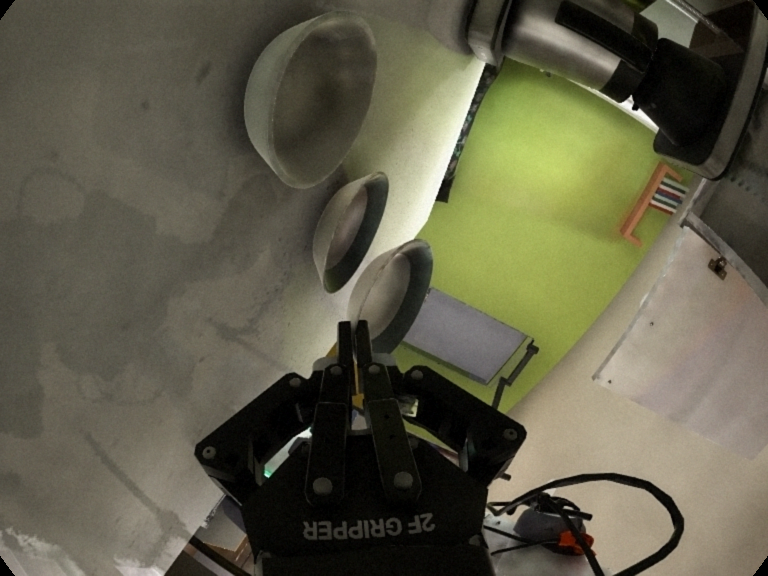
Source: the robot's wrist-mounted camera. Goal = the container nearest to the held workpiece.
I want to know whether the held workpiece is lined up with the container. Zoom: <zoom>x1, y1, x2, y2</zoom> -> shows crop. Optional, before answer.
<zoom>160, 30, 540, 410</zoom>
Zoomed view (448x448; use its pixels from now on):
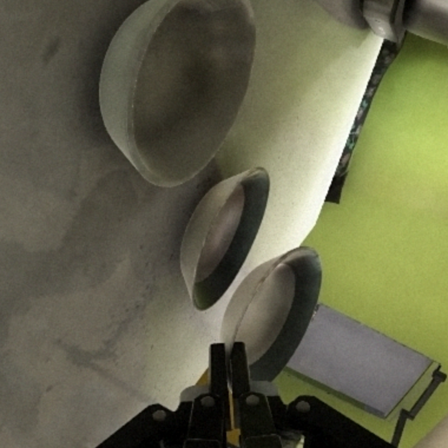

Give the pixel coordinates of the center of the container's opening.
[234, 239]

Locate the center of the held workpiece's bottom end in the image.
[251, 310]

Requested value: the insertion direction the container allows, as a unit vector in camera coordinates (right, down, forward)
[-0.89, -0.43, 0.14]

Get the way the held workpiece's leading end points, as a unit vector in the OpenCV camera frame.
[-0.81, -0.39, 0.43]

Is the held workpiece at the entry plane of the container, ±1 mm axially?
No

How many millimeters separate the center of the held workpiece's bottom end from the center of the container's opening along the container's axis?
26.8 mm

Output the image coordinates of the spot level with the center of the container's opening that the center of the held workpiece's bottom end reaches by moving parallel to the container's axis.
[209, 290]

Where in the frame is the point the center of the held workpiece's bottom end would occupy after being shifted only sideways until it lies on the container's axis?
[276, 258]

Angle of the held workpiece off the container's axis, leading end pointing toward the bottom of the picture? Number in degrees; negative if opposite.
1.0

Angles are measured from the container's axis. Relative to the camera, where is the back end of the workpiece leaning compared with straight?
Toward the camera

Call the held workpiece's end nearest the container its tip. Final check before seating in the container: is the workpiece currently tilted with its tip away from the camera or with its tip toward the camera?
It is tilted with its tip 17.4° away from the camera.

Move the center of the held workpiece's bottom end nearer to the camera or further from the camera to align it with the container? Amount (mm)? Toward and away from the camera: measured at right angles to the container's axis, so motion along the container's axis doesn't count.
Can't tell exactly from this view: probably between 3.0 mm nearer and 8.0 mm further. A closer look or another angle would help.
